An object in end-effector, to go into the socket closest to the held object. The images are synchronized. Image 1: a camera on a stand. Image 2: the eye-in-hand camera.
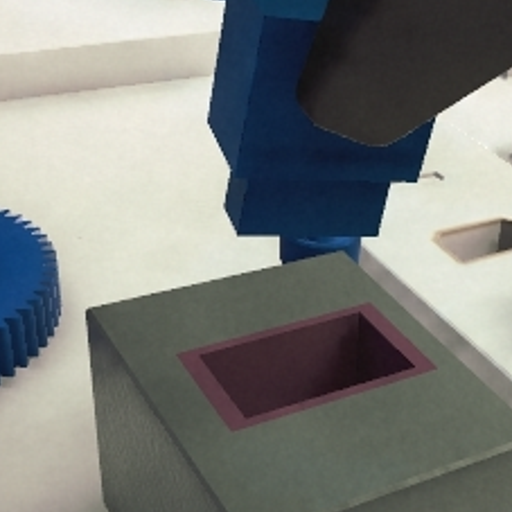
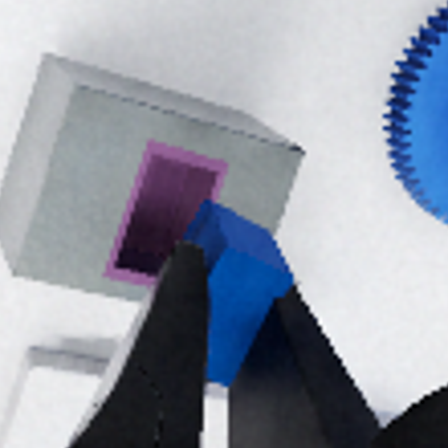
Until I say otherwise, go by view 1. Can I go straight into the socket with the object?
No. Swing the object's rear end 10° left and 3° away from the camera, pivoting on its leading end. Twist it 8° counterclockwise, as seen from its rear end. Move the object 1 mm right and 1 mm away from the camera. Then slide it straight in.

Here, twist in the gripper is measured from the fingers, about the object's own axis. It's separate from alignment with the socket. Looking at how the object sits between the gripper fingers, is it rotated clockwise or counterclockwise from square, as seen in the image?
Clockwise

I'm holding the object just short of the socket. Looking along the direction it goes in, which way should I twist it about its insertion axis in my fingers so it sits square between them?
Counterclockwise

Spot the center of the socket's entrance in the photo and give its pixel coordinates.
(307, 361)

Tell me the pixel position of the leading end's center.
(299, 217)

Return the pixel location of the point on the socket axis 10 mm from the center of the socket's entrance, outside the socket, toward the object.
(309, 292)

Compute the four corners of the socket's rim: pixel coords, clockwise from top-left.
(196, 354), (360, 311), (416, 367), (245, 418)

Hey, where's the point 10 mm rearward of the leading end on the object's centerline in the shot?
(316, 139)

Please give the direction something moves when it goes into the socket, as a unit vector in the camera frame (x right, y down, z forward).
[-0.10, 0.84, 0.53]

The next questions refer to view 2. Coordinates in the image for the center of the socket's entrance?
(167, 219)

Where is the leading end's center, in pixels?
(201, 246)

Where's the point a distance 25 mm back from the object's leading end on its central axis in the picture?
(225, 316)

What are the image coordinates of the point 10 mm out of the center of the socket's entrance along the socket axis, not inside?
(182, 236)

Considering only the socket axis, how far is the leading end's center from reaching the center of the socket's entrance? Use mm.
21 mm

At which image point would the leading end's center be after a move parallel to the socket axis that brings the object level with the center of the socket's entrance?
(168, 210)

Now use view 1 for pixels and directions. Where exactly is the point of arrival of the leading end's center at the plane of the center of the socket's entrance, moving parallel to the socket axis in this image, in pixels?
(295, 366)
